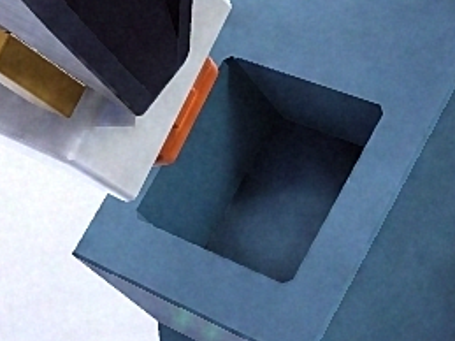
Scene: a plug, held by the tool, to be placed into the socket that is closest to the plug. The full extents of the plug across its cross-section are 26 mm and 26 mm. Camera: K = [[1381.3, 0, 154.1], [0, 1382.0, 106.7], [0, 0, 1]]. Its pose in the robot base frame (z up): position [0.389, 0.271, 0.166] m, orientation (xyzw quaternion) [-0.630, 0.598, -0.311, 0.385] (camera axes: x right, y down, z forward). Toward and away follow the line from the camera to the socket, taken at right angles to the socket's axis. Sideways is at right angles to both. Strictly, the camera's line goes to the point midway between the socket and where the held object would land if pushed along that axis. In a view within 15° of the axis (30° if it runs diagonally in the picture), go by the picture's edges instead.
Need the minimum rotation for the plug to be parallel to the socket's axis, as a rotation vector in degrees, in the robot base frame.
[3, 6, -1]
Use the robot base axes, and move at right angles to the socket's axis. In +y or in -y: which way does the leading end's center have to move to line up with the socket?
-y
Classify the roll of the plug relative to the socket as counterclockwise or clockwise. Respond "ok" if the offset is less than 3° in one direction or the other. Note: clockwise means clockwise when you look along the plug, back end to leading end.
ok
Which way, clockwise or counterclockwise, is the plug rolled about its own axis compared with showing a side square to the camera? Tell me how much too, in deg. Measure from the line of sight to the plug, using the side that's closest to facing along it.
11.8° counterclockwise
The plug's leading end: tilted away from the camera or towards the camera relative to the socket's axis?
Away
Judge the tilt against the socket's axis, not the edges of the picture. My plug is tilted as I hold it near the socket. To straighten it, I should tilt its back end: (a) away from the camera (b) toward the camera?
a
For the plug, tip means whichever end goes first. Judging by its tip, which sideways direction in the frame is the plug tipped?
Right
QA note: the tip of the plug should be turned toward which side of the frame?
Left
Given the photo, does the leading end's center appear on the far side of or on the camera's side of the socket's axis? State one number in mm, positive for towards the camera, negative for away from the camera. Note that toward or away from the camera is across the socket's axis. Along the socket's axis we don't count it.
-4.1
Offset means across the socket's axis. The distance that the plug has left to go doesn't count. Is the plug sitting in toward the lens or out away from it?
out
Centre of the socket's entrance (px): [255, 163]
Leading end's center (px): [132, 92]
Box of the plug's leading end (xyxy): [41, 13, 229, 179]
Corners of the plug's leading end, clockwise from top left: [98, 13], [229, 59], [169, 179], [41, 124]
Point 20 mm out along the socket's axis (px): [192, 92]
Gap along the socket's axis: 22.9 mm
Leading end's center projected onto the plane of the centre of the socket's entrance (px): [209, 172]
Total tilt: 6.6°
